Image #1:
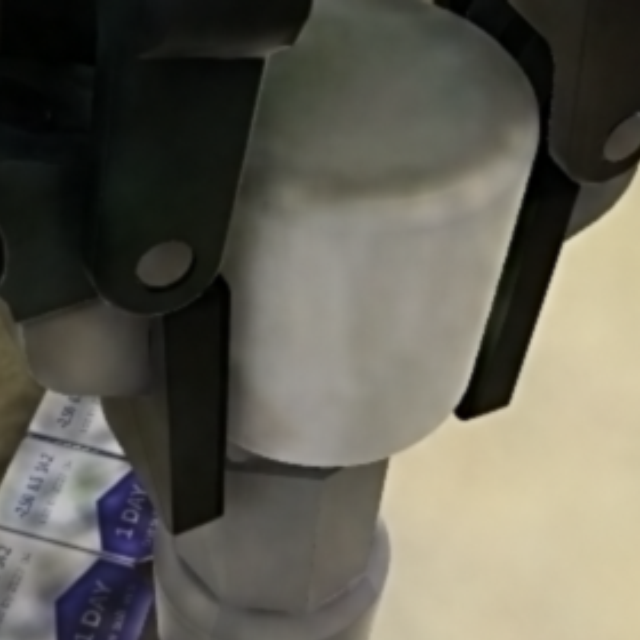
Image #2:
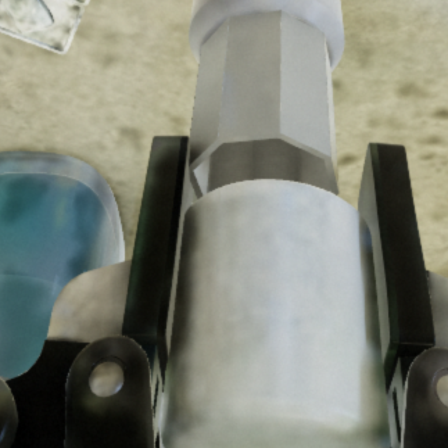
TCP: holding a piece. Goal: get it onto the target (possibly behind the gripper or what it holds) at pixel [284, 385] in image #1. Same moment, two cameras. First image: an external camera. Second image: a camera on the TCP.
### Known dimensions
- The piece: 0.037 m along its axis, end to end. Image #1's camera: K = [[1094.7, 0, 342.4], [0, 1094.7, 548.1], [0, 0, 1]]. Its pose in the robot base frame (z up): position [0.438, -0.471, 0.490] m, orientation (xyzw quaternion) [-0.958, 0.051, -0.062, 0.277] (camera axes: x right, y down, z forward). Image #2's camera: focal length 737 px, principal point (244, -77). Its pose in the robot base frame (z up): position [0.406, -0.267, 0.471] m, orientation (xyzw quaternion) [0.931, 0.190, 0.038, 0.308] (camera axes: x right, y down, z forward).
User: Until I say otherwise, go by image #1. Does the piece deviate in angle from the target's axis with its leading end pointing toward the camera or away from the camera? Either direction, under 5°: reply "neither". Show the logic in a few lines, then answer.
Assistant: If it were straight, the piece would be seen about 43° from end-on
It's seen about 42° from end-on
Its tail end leans 43 - 42 = 1° toward the camera, so its leading end points away from the camera
So: neither
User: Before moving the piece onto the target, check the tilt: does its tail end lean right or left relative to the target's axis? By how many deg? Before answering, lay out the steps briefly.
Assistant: Leading end at (320, 357)
30 mm back along its center line: (344, 145)
If it were straight, that would be at (344, 142)
The difference has a component of 0.6 px right
At about 10.48 px/mm, that's 0.6 / 10.48 = 0.1 mm
Its tail end leans asin(0.1 / 30) = 0° that way
So: 0°
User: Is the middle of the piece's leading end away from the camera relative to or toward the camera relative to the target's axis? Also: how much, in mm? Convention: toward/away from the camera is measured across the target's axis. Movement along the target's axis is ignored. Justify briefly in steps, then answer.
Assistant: Image #1: leading end at (320, 357), target at (284, 385)
Image #2: leading end at (274, 228), target at (262, 181)
Let g be the gap along the axis, d the offset away from image #1's camera, and s the offset to the right in image #1
s ≈ 4.1 mm
In image #1 it looks 3.7 mm out along the axis: 0.66 g + 0.76 d - 0.02 s = 3.7
In image #2 it looks 8.2 mm out along the axis: 0.82 g - 0.48 d + 0.3 s = 8.2
Solving: g = 7.6 mm, d = -1.6 mm
So: 1.6 mm toward
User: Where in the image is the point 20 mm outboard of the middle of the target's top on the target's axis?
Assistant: (293, 265)
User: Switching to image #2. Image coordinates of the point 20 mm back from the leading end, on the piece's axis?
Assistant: (272, 340)
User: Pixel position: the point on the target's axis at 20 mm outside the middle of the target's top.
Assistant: (259, 283)
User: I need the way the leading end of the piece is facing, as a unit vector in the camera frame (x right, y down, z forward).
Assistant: [0.05, -0.60, 0.80]
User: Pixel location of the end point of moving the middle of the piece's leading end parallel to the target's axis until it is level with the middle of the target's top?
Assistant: (275, 193)
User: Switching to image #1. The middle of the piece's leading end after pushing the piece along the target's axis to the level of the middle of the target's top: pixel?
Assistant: (316, 398)
